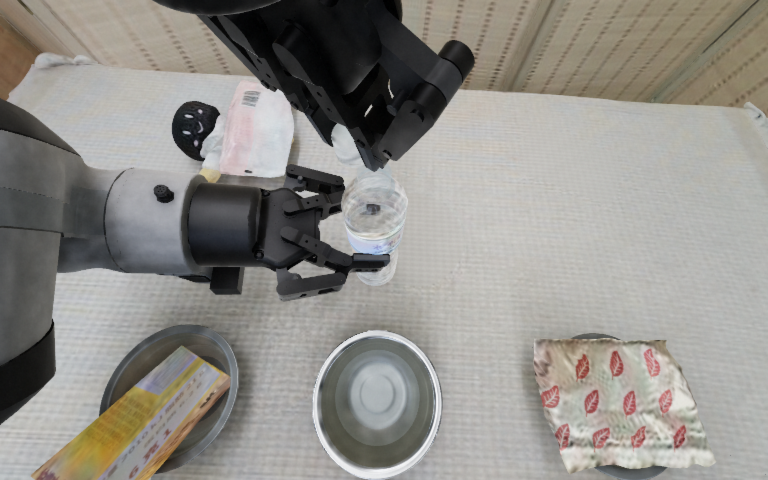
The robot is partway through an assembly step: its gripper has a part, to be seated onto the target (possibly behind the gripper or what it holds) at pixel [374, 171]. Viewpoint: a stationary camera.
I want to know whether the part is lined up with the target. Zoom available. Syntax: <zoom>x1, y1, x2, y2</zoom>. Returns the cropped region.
<zoom>300, 110, 410, 220</zoom>
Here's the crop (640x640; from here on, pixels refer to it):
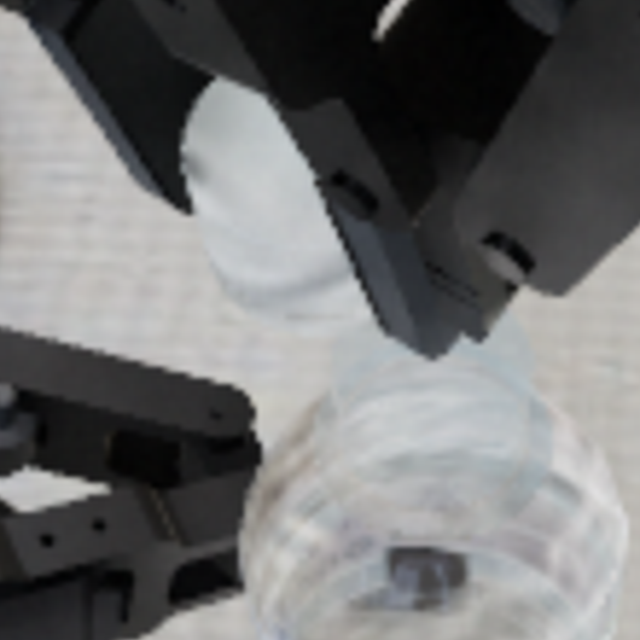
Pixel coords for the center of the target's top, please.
[432, 359]
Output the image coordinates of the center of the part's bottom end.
[332, 227]
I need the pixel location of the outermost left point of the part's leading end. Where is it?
[204, 238]
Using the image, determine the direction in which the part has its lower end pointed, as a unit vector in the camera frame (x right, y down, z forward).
[0.05, 0.34, 0.94]
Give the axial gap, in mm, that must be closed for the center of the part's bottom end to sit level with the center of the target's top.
10 mm
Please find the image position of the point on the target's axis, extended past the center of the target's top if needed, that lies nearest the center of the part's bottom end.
[432, 304]
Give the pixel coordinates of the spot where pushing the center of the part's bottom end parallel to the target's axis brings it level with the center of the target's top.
[337, 284]
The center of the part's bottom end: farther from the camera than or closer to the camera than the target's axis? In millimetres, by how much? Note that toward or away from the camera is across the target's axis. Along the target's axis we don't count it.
12 mm farther
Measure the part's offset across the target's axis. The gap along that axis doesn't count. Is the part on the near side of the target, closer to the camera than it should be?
No
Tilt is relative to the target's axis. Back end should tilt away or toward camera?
away
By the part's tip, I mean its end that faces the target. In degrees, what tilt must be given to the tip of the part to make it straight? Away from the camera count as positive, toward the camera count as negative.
-3.7°
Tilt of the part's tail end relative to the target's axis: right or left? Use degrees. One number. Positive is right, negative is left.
-4.5
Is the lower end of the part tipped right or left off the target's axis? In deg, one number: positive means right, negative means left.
4.5
